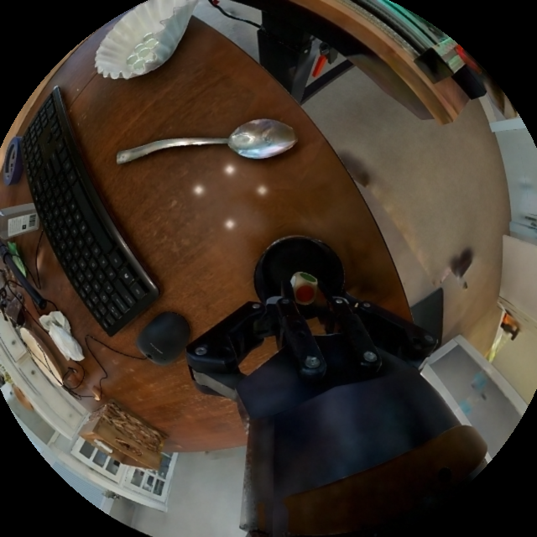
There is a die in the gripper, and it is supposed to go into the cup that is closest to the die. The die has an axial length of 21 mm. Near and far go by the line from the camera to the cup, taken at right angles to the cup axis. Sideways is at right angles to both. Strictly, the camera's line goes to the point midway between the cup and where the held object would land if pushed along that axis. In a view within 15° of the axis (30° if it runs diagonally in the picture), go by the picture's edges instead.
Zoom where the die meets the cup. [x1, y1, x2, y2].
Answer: [190, 180, 360, 350]
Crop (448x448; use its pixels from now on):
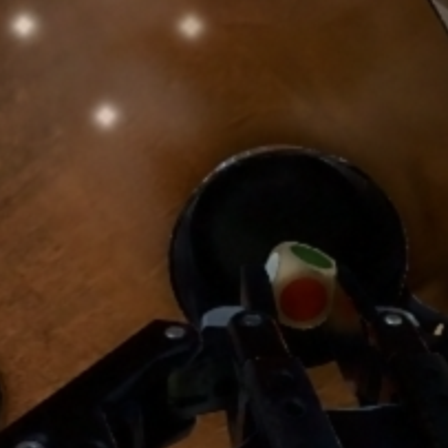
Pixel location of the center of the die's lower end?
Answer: [293, 271]
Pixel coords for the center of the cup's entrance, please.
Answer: [291, 268]
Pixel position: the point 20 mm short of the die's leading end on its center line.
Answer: [302, 297]
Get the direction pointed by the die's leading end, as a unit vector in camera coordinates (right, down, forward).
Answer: [0.01, -0.34, 0.94]
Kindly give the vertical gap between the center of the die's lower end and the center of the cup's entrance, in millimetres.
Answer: 2 mm
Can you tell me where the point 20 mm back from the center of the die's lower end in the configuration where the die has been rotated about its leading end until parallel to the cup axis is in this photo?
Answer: [303, 296]
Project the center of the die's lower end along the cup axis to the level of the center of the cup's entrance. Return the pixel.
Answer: [292, 269]
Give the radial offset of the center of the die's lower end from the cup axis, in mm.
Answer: 0 mm
